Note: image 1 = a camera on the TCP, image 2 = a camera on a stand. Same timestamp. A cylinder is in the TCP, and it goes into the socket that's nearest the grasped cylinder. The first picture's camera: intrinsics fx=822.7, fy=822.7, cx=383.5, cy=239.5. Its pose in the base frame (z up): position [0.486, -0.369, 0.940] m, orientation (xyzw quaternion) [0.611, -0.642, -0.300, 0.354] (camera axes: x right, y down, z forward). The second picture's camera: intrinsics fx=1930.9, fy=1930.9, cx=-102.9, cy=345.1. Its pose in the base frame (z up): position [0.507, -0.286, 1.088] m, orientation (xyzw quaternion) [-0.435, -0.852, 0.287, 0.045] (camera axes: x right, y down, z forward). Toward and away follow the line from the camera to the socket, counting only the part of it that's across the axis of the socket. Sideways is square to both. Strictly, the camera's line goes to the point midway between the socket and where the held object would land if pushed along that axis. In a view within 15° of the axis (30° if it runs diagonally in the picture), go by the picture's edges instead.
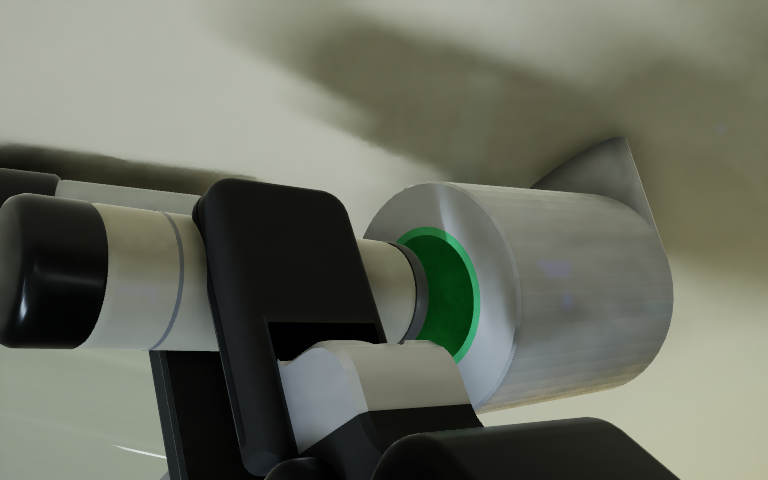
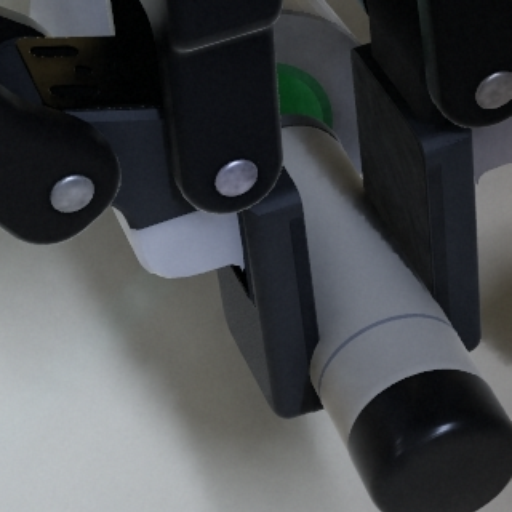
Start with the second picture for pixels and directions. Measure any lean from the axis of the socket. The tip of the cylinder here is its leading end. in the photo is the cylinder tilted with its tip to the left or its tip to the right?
right
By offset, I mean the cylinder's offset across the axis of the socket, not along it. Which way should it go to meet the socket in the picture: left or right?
Left
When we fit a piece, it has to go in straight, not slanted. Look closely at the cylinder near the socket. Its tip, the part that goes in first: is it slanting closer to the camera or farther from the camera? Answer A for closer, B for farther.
A
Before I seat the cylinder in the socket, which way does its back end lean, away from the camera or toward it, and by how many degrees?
Away from the camera, by 4 degrees.
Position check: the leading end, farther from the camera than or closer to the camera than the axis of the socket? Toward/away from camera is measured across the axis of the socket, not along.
farther
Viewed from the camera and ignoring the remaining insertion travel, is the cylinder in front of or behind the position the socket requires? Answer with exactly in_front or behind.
behind
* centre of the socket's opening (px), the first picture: (425, 300)
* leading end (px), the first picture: (391, 298)
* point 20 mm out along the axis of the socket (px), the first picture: (329, 304)
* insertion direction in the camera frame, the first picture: [0.75, 0.01, 0.66]
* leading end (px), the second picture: (274, 166)
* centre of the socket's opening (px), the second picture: (249, 140)
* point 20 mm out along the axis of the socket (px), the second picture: (302, 218)
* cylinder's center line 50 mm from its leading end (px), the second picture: (416, 418)
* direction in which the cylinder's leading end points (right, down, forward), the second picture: [-0.19, -0.66, 0.72]
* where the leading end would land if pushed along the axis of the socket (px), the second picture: (259, 144)
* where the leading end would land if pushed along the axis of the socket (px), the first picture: (417, 297)
